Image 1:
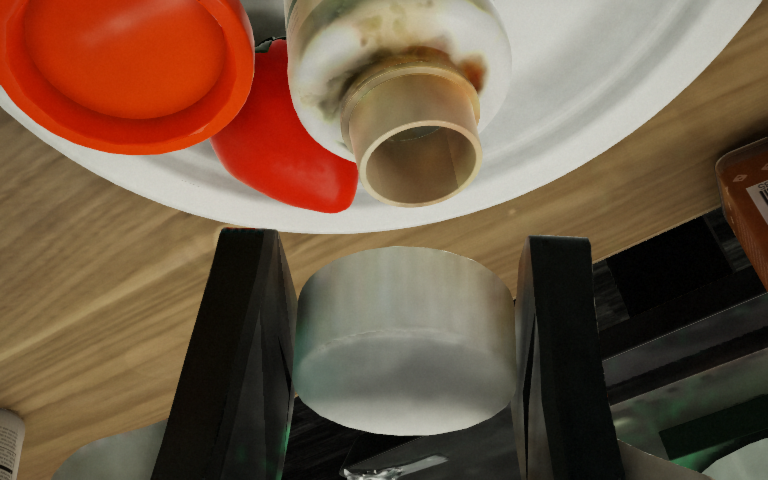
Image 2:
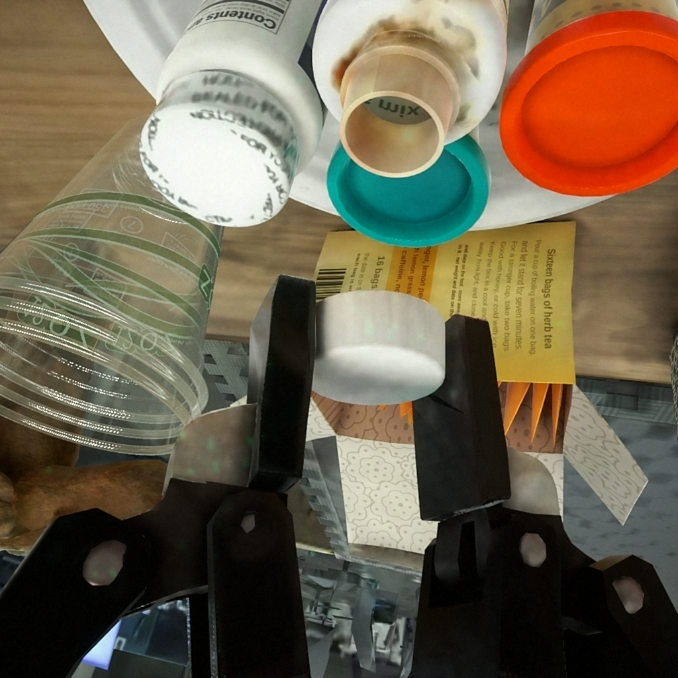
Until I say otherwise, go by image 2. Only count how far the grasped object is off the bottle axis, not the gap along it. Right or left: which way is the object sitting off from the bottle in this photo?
right

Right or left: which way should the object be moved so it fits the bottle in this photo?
left

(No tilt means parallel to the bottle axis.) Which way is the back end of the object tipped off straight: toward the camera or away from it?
The back end is tipped away from the camera.

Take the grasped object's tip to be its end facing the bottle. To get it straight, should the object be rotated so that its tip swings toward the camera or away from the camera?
Away from the camera

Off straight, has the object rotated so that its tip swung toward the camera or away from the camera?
Toward the camera

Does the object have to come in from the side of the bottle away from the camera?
Yes

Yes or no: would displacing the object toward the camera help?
Yes

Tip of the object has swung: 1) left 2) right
1
